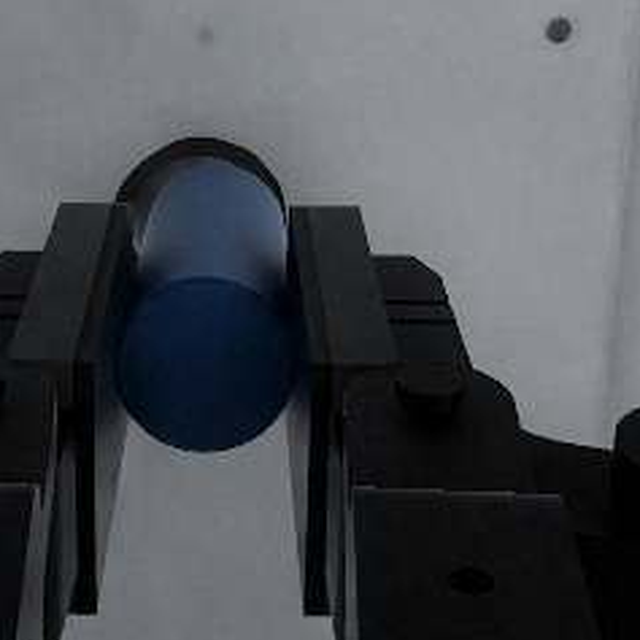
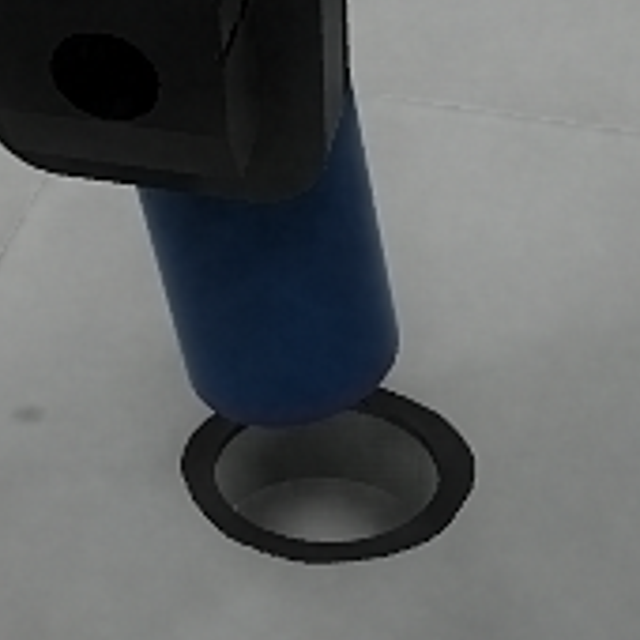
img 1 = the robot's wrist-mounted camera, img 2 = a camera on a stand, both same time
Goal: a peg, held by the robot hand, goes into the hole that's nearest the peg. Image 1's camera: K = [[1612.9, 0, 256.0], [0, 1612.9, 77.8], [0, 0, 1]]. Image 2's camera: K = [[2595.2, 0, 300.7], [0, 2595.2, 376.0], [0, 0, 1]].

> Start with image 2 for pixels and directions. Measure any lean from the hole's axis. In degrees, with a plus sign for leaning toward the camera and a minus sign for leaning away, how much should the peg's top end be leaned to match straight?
-8°
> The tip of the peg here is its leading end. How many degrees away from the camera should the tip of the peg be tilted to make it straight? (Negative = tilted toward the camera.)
-8°
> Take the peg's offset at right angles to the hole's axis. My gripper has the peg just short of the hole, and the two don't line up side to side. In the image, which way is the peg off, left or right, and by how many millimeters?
Left, 2.8 mm
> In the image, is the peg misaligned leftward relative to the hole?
Yes
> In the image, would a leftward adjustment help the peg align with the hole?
No
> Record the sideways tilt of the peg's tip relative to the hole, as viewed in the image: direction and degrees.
Right, 10°
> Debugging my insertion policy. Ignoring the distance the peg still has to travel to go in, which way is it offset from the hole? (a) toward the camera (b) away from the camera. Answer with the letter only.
b
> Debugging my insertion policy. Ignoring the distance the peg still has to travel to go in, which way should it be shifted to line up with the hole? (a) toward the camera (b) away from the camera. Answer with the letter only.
a
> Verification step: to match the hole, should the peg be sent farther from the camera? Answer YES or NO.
NO
